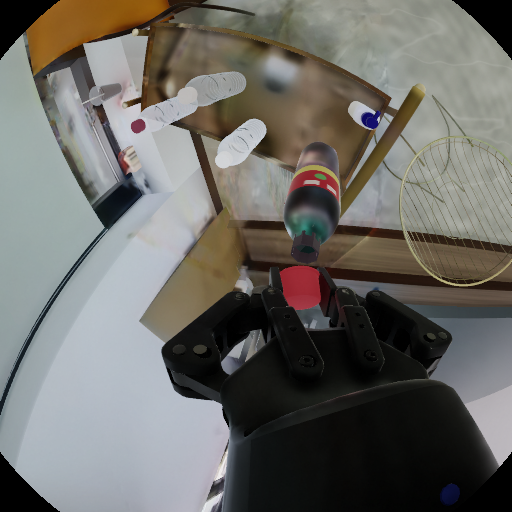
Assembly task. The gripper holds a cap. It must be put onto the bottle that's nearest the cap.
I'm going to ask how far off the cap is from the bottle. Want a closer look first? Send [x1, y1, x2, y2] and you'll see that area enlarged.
[220, 190, 350, 320]
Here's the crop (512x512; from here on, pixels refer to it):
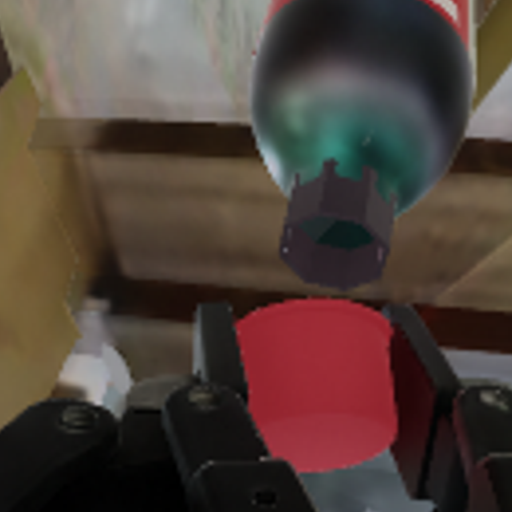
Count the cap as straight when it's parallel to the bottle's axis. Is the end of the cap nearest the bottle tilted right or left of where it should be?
left
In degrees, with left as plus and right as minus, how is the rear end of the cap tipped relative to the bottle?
-14°
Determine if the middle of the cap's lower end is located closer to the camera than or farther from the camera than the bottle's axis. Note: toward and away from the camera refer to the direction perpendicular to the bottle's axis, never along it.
closer
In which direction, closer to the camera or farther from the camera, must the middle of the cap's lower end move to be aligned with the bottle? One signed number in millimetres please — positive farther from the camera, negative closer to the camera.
10.0
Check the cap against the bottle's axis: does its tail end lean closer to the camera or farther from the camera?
farther
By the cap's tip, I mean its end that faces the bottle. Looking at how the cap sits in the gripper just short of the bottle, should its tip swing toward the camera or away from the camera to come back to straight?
Its tip should swing 7° away from the camera.
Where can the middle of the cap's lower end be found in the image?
(307, 343)
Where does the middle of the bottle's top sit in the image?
(332, 252)
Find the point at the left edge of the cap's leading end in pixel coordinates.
(221, 344)
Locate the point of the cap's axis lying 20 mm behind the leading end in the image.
(314, 440)
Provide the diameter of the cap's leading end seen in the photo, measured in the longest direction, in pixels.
173 px
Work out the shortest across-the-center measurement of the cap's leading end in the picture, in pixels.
84 px
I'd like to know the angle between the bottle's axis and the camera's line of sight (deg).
47°
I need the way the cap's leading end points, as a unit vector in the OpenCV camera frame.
[0.03, -0.82, 0.57]
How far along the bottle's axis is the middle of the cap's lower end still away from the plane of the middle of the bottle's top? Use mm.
33.7 mm
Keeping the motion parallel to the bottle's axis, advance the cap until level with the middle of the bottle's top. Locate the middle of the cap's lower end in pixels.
(330, 220)
